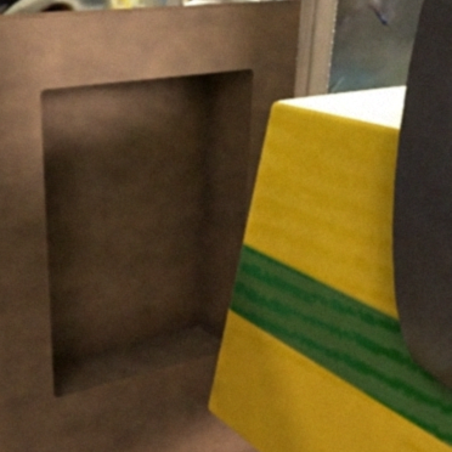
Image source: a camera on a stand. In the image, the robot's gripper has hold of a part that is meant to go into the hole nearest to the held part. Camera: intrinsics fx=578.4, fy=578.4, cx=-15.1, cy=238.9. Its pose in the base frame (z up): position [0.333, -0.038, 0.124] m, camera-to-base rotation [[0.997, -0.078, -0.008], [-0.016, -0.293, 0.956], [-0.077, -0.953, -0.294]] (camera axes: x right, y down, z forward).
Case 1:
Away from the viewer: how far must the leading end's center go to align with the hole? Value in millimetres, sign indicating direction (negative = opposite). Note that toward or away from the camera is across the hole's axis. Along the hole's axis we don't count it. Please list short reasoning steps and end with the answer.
Leading end at (318, 250), hole at (152, 236)
Gap along the axis ≈ 16.7 mm
Pushed straight in, it lands at (247, 227)
Its miss has a component of 84.6 px away from the viewer
Scale that way ≈ 3.98 px/mm
Offset = 84.6 / 3.98 = 21.3 mm
Final answer: -21.3
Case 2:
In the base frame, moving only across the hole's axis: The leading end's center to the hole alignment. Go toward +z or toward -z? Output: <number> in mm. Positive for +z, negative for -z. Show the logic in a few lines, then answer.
Move toward the bottom of the picture ≈ 7.8 mm, along [-0.41, -0.14, -0.90]
Move away from the viewer ≈ -21.2 mm, along [0.86, 0.29, -0.43]
z: 7.8 × -0.9 + -21.2 × -0.43 = 2.1 mm
Final answer: 2.1
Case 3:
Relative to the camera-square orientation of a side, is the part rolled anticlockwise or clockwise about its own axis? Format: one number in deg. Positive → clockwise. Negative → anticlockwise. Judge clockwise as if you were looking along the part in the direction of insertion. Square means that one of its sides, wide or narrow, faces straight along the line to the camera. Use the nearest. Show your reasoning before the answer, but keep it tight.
Across its leading end, its midline runs from (283, 377) to (362, 89)
Square to the camera, that would run from (242, 384) to (403, 99)
So it's rolled about 25° anticlockwise
Final answer: -25
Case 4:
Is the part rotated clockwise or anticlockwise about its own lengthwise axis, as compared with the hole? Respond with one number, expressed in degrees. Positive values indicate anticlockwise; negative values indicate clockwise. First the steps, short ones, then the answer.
Across its leading end, its midline runs from (283, 377) to (362, 89)
Matched to the hole, that would run from (285, 377) to (359, 89)
So it's rolled about 1° clockwise
Final answer: -1
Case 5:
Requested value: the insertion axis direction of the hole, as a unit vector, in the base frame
[-0.32, 0.95, 0.00]
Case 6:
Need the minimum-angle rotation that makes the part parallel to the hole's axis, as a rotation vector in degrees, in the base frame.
[-9, -3, -6]
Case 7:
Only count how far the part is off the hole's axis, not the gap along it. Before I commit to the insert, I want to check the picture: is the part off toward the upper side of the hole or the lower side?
It's off toward the upper side in the picture.
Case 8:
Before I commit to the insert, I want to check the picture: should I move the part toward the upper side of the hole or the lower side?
Move it toward the lower side in the picture.
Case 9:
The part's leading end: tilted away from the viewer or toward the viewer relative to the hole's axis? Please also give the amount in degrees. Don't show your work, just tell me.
10° toward
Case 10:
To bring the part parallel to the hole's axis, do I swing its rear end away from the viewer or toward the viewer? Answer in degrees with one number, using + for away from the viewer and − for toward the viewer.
-10
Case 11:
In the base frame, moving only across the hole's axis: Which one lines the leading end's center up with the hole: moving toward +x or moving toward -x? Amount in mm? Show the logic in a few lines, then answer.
Move toward the bottom of the picture ≈ 7.8 mm, along [-0.41, -0.14, -0.90]
Move away from the viewer ≈ -21.2 mm, along [0.86, 0.29, -0.43]
x: 7.8 × -0.41 + -21.2 × 0.86 = -21.4 mm
Final answer: 21.4 mm -x
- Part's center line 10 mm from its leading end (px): (374, 274)
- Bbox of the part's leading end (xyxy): [205, 79, 438, 409]
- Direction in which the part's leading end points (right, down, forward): [-0.45, -0.38, 0.81]
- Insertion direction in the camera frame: [-0.34, -0.25, 0.91]
